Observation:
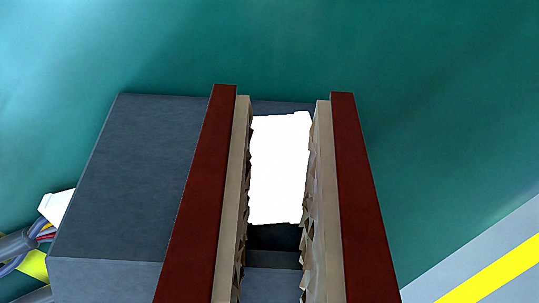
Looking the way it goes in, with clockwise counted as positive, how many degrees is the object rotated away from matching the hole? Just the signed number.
-11
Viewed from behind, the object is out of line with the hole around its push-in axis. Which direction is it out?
Counterclockwise
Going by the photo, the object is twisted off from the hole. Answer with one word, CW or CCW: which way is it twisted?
CCW
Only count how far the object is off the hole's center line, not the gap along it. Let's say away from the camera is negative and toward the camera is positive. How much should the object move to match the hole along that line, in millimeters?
+4.4 mm
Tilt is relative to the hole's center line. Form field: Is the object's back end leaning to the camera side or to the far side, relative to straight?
The back end leans 4° to the camera side.
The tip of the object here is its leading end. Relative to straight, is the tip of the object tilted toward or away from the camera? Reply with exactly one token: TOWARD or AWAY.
AWAY
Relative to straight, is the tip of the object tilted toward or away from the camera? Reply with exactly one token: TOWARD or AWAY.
AWAY
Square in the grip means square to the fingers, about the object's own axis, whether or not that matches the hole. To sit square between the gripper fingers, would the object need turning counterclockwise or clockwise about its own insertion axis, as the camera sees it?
Clockwise
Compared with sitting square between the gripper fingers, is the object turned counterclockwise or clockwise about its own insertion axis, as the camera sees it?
Counterclockwise
